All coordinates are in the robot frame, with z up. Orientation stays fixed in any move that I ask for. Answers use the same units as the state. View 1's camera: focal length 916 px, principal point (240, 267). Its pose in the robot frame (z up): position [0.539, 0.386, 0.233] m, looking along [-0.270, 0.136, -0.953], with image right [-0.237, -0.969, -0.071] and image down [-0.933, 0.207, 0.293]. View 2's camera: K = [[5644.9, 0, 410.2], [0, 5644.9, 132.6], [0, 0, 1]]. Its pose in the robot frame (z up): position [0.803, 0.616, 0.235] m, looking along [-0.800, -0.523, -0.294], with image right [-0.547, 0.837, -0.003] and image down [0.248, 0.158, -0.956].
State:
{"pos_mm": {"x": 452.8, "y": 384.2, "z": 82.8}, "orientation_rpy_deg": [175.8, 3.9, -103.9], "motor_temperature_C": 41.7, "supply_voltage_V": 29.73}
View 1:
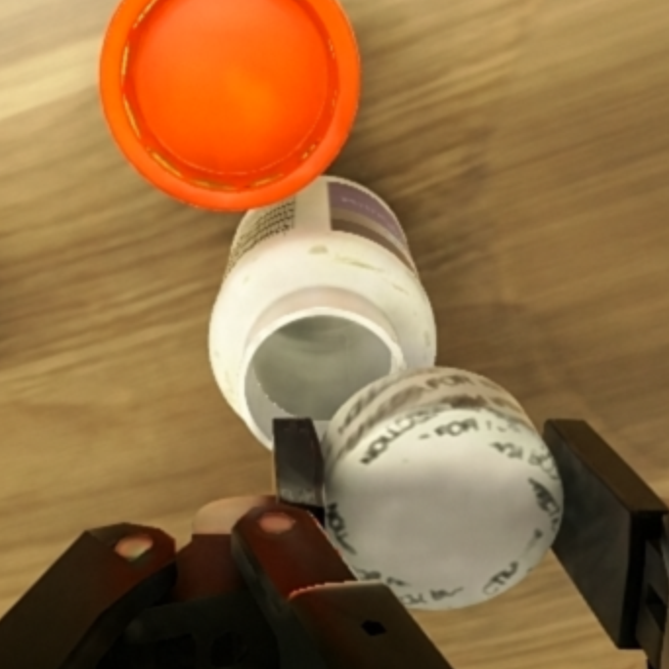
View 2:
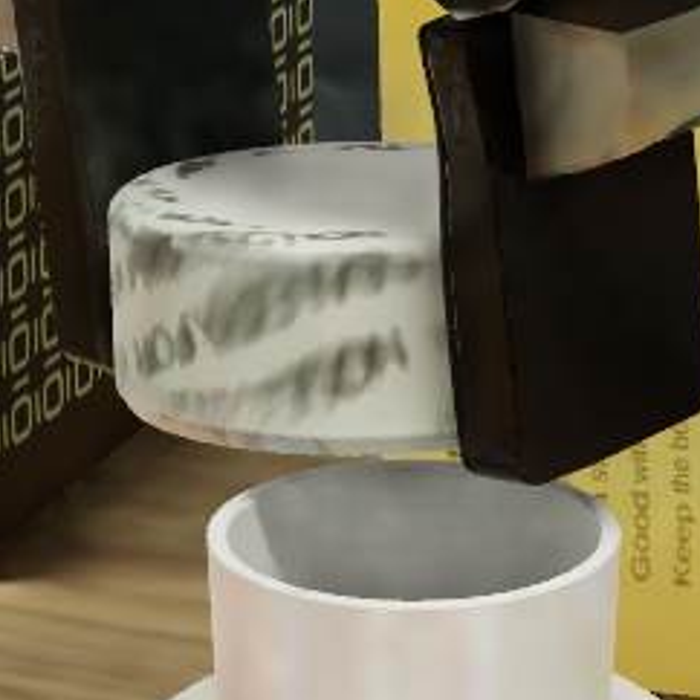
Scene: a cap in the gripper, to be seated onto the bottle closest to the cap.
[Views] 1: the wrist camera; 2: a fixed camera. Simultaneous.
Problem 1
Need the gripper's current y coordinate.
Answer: 384.2 mm
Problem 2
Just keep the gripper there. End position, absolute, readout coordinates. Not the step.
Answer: {"x": 452.8, "y": 384.2, "z": 82.8}
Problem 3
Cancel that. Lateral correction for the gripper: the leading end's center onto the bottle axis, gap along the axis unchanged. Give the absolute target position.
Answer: {"x": 468.6, "y": 399.4, "z": 82.8}
